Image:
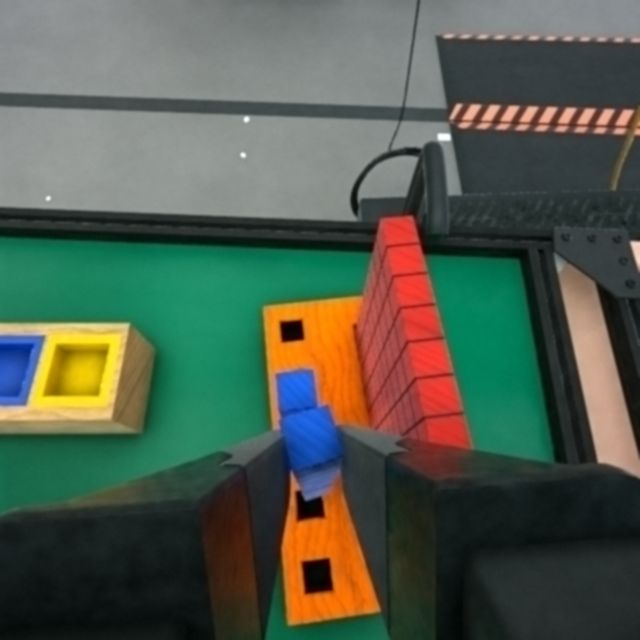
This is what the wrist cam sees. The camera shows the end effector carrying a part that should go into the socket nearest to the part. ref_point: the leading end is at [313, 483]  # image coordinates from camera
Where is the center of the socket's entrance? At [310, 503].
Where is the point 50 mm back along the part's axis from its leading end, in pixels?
[313, 474]

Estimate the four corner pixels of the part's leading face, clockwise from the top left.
[298, 475], [321, 467], [329, 492], [305, 501]

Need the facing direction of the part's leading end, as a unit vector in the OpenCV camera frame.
[-0.01, 0.44, 0.90]

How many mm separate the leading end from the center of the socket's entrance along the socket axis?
Can't tell exactly when looking along the axis: probably 7 to 35 mm. A look from the side would help.

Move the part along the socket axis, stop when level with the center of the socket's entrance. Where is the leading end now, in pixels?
[313, 484]

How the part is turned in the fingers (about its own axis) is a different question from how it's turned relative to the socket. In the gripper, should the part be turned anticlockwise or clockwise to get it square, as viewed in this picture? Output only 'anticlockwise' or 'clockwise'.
clockwise

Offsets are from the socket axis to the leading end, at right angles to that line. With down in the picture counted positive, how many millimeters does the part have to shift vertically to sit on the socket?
10.0 mm

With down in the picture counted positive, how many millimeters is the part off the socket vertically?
-10.0 mm

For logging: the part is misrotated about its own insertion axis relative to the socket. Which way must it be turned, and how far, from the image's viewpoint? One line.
clockwise 10 degrees

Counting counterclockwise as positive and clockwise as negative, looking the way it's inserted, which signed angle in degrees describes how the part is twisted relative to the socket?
10°

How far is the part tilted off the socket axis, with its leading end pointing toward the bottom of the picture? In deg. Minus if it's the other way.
2

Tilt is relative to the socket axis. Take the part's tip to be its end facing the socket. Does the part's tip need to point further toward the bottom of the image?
No
